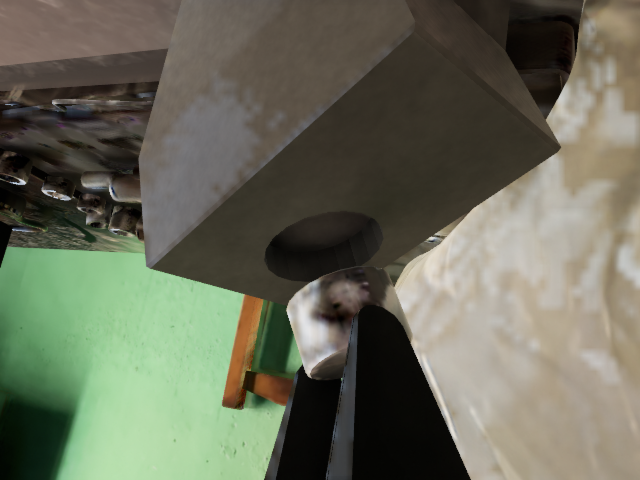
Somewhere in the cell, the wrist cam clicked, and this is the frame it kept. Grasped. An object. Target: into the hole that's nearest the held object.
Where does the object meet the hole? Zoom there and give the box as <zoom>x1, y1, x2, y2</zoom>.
<zoom>180, 120, 480, 420</zoom>
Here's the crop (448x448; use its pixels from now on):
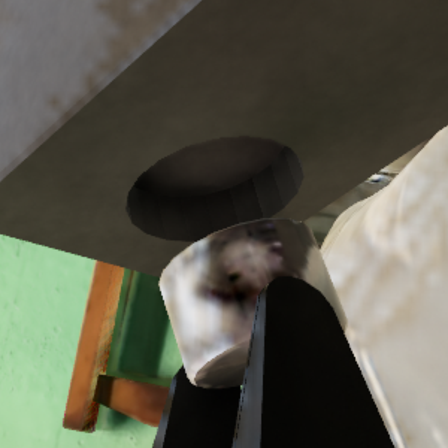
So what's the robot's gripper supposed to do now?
Tilt the object's tail end 5° left and 6° towards the camera, pivoting on its leading end. Shift the object 6.1 mm away from the camera. Then guide it straight in.
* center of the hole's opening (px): (216, 192)
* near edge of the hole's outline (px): (202, 141)
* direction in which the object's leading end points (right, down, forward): [-0.31, -0.84, 0.45]
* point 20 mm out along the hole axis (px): (253, 337)
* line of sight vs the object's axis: 68°
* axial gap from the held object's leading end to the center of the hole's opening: 12.6 mm
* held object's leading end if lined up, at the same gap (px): (239, 280)
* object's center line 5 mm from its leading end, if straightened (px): (245, 295)
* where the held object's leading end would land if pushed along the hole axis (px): (210, 166)
